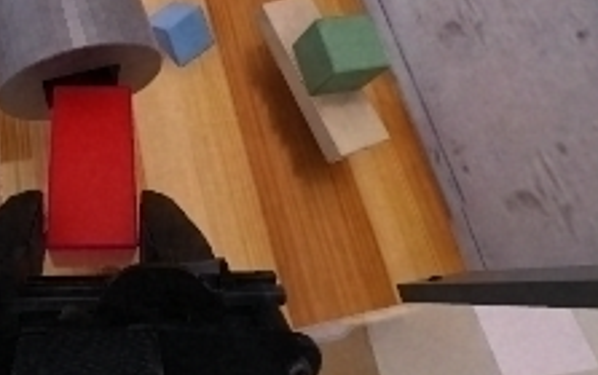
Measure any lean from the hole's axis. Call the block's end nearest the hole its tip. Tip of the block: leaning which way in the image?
Right

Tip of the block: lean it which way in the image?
Left

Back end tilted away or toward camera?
toward

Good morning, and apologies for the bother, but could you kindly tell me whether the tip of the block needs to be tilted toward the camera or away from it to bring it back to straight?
Toward

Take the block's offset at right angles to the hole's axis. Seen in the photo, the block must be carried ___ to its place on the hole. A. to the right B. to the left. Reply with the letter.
B

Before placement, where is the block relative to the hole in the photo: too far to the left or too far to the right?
It's too far to the right.

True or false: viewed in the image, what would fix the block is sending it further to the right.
False
